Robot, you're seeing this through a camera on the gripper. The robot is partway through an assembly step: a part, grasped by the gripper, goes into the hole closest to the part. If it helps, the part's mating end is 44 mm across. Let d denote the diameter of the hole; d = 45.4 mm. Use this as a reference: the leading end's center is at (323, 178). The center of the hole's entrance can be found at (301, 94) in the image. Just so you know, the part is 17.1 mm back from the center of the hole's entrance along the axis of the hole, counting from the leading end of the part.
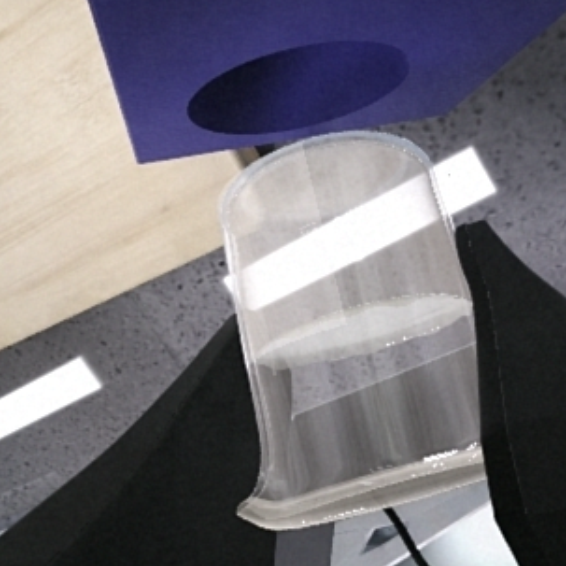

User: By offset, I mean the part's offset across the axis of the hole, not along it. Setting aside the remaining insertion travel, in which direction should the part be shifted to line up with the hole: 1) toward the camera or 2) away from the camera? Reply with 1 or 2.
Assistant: 1

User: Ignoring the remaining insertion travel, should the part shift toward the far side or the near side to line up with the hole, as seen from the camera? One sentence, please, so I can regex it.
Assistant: It should shift toward the near side.

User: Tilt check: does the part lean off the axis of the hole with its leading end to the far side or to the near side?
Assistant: far side
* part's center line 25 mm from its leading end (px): (353, 294)
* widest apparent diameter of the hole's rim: 228 px
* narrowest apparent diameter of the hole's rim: 80 px
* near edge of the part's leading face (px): (311, 130)
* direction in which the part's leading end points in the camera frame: [-0.24, -0.91, 0.33]
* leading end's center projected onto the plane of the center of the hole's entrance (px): (304, 100)
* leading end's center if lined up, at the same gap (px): (321, 175)
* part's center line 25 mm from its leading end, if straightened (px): (353, 297)
